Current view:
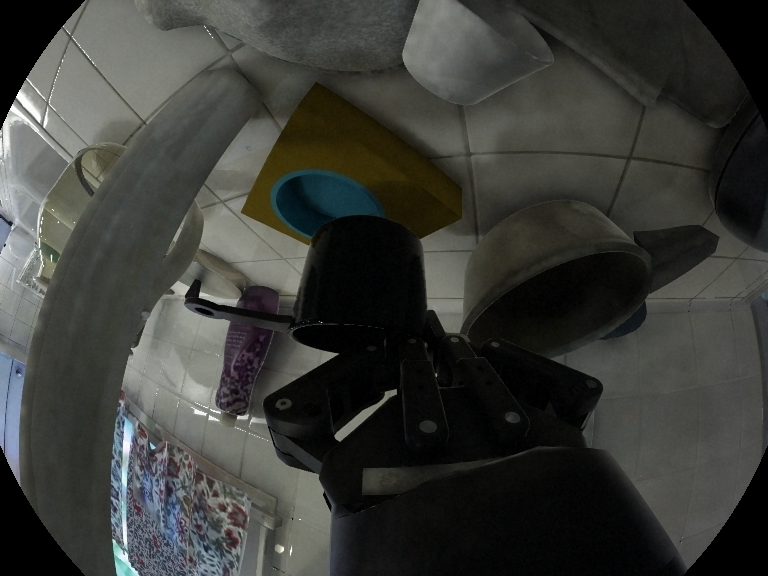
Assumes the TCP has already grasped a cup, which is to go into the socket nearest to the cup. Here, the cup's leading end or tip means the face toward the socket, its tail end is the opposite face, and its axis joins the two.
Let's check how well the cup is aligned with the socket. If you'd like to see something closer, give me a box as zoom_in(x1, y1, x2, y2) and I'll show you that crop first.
zoom_in(250, 30, 590, 370)
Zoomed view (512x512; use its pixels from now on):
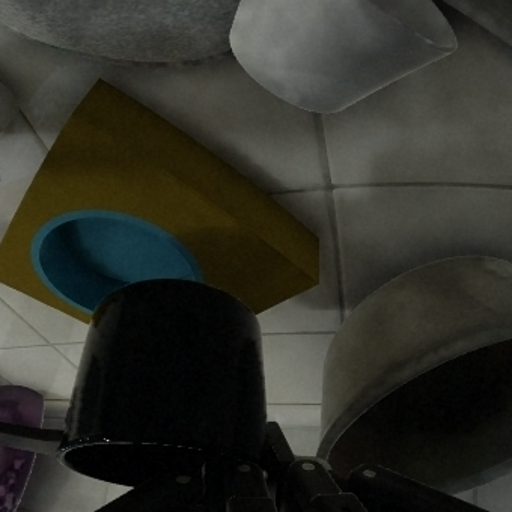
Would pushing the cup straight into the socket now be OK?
No. Tilt the cup's tail end 5 degrees left, pivoting on its leading end. Shift the cup 32.2 mm left and 11.3 mm away from the camera. Then guide it straight in.
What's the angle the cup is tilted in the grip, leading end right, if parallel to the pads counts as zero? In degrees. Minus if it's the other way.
+4
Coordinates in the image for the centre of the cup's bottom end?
[176, 327]
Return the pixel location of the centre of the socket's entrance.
[115, 276]
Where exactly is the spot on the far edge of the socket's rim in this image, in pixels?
[108, 316]
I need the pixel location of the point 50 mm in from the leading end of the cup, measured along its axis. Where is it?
[165, 442]
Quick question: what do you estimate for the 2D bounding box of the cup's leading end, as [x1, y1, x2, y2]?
[95, 275, 259, 365]
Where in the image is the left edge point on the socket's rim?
[39, 257]
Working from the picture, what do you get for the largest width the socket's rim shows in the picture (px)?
160 px
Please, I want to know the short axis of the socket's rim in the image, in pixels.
95 px
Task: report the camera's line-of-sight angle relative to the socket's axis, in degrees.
54 degrees
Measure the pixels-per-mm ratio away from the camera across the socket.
1.3
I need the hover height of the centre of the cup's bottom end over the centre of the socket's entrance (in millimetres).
25.4 mm
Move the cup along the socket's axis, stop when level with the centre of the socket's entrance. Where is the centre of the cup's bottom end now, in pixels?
[187, 280]
